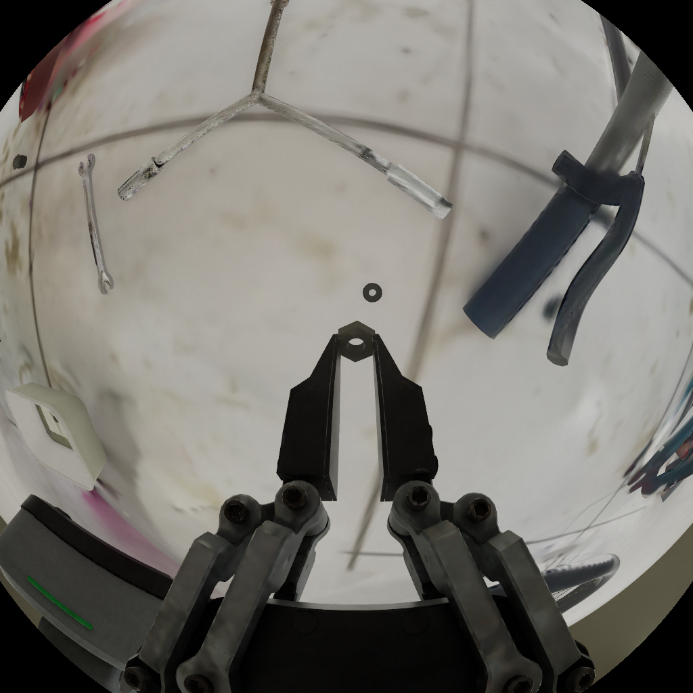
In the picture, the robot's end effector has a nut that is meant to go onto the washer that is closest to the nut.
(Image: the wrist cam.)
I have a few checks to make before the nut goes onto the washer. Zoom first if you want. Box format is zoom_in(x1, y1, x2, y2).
zoom_in(300, 250, 430, 380)
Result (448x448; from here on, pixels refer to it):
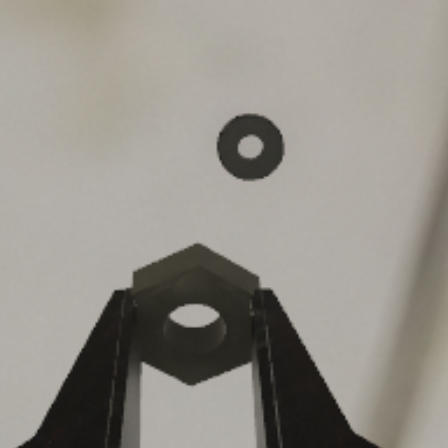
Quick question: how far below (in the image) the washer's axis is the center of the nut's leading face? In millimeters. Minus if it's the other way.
3.5
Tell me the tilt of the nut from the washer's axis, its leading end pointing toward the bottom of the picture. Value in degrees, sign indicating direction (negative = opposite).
-14.3
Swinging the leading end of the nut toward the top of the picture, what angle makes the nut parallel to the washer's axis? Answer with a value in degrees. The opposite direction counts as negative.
-14.3
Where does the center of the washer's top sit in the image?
(250, 148)
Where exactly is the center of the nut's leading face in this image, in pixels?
(194, 300)
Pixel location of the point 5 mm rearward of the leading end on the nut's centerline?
(194, 325)
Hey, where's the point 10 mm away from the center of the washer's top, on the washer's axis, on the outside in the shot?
(254, 157)
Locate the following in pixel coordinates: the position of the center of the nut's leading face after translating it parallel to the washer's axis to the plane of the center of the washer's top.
(191, 165)
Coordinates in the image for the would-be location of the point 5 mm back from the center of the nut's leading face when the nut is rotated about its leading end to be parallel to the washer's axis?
(194, 314)
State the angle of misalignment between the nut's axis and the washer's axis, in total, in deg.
14.3°
